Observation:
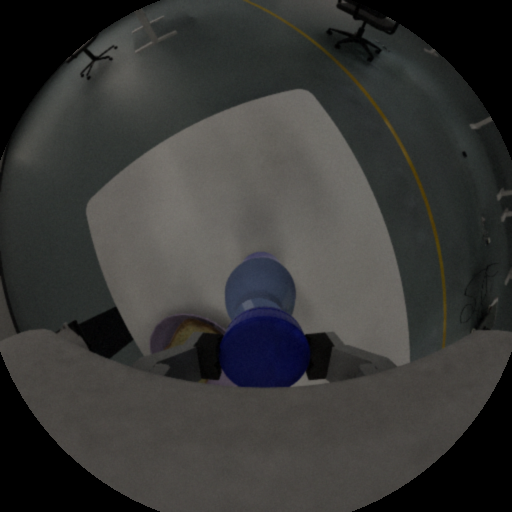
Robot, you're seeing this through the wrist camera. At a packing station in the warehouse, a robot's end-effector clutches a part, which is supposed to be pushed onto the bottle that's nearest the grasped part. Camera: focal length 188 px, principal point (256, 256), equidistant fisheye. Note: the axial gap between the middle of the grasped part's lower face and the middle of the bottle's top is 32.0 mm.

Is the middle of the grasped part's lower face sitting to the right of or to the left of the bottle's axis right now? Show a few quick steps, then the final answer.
Leading end at (264, 343), bottle at (259, 322)
Gap along the axis ≈ 32.0 mm
Pushed straight on, it lands at (263, 319)
Its miss has a component of 3.5 px right
Scale that way ≈ 1.5 px/mm
Offset = 3.5 / 1.5 = 2.3 mm
Final answer: Right

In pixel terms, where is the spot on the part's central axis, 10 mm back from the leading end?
(264, 352)

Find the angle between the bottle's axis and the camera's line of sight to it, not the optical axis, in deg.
24

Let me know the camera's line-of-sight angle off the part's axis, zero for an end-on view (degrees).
23

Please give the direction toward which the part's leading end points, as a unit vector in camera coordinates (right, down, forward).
[0.04, 0.06, 1.00]
